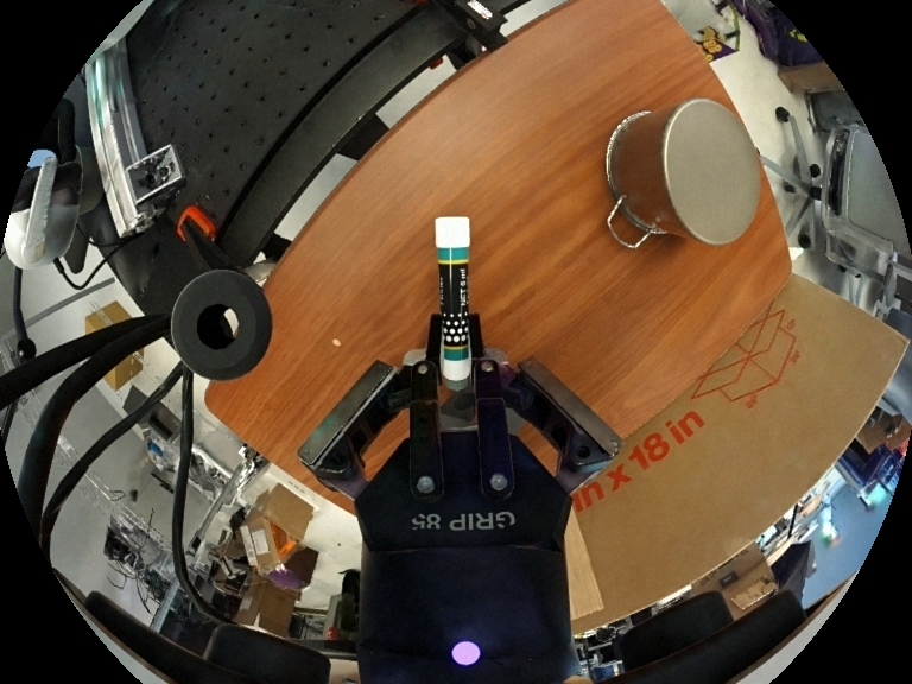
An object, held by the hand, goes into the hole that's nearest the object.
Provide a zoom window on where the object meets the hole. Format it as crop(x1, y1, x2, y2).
crop(340, 290, 530, 480)
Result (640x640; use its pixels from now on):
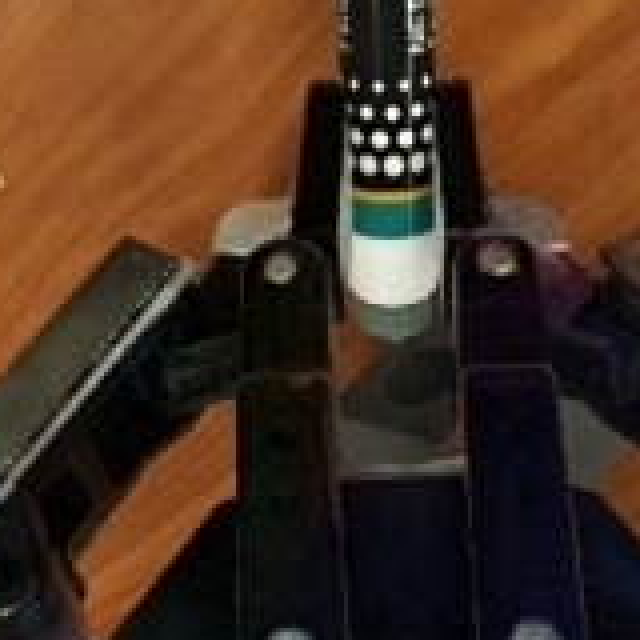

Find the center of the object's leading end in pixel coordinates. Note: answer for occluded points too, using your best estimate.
(394, 341)

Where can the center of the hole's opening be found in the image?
(425, 375)

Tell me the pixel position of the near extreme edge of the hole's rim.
(436, 398)

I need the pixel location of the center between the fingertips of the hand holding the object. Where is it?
(389, 119)

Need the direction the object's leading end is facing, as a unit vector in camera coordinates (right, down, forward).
[0.03, 0.94, 0.35]

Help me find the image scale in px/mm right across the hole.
4.9

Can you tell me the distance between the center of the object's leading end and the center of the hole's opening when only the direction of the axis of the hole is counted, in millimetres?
17.9

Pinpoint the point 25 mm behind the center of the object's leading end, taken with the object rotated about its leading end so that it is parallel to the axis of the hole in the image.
(342, 231)

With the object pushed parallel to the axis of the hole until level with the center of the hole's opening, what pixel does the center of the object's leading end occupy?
(428, 412)

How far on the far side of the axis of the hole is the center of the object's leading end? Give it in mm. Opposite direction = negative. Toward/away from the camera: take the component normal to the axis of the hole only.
-12.0

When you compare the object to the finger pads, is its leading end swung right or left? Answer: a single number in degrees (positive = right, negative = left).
0

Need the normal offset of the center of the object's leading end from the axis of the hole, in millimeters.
12.2

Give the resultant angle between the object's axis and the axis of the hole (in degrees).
21
